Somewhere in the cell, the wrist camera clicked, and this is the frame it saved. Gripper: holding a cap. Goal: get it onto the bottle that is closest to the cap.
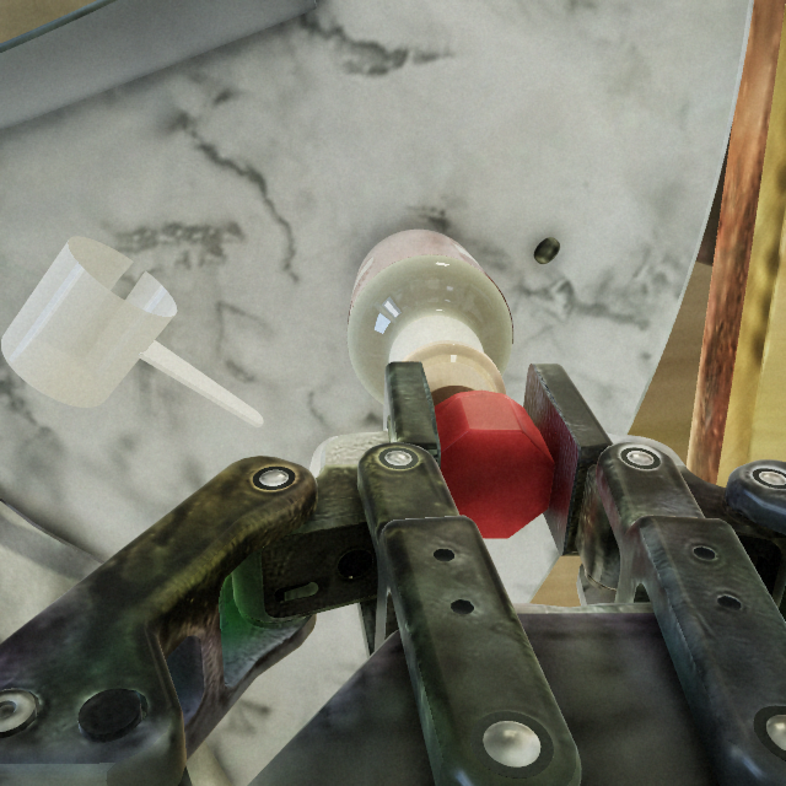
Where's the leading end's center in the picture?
(475, 445)
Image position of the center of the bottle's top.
(454, 427)
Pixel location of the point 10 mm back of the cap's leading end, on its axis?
(484, 472)
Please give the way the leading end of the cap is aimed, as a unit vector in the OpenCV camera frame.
[-0.07, -0.45, 0.89]
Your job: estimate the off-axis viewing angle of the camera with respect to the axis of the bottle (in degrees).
19°
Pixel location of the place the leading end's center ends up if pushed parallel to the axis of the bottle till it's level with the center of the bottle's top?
(472, 435)
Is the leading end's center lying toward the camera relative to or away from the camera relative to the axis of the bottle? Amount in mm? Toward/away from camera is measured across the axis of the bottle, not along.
away, 2.7 mm
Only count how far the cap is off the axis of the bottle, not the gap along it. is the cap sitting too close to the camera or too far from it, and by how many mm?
too far from the camera, 2.7 mm
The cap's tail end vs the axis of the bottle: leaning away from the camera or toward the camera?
away
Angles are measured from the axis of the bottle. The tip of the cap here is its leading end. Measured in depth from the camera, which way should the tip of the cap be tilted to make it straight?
Away from the camera
